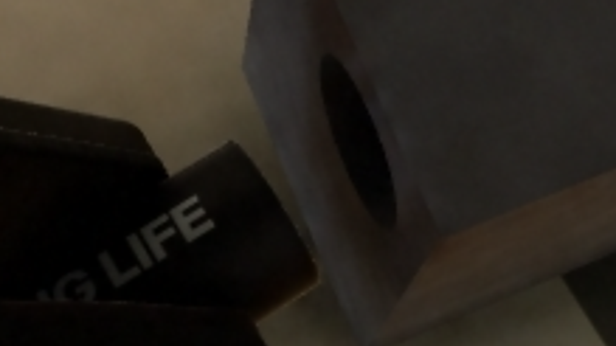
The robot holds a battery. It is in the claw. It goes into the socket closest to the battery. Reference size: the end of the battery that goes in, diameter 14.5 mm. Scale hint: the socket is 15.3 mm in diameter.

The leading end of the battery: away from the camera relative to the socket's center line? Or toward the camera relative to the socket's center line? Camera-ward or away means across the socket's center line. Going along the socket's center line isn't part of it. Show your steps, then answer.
Leading end at (278, 207), socket at (356, 141)
Gap along the axis ≈ 7.0 mm
Pushed straight in, it lands at (354, 178)
Its miss has a component of 15.1 px away from the camera
Scale that way ≈ 2.73 px/mm
Offset = 15.1 / 2.73 = 5.5 mm
So: away
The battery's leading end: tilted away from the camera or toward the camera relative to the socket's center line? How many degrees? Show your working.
If it were straight, the battery would be seen about 80° from end-on
It's seen about 86° from end-on
Its rear end leans 86 - 80 = 6° away from the camera, so its leading end points toward the camera
So: toward, 6°
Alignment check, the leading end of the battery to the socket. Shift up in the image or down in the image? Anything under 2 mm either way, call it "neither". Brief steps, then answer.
Leading end at (278, 207), socket at (356, 141)
Gap along the axis ≈ 7.0 mm
Pushed straight in, it lands at (354, 178)
Its miss has a component of 33.4 px down in the image
Scale that way ≈ 12.09 px/mm
Offset = 33.4 / 12.09 = 2.8 mm
So: up
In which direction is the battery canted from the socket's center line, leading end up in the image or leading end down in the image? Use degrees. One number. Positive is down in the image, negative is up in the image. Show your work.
Leading end at (278, 207)
10 mm back along its center line: (175, 274)
If it were straight, that would be at (165, 251)
The difference has a component of 25.3 px down in the image
At about 12.32 px/mm, that's 25.3 / 12.32 = 2.1 mm
Its rear end leans asin(2.1 / 10) = 12° that way, so its leading end points up in the image
So: -12
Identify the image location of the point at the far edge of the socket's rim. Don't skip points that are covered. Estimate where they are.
(337, 150)
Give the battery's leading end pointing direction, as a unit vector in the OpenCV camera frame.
[0.83, -0.51, 0.21]
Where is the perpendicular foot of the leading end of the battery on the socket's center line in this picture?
(277, 171)
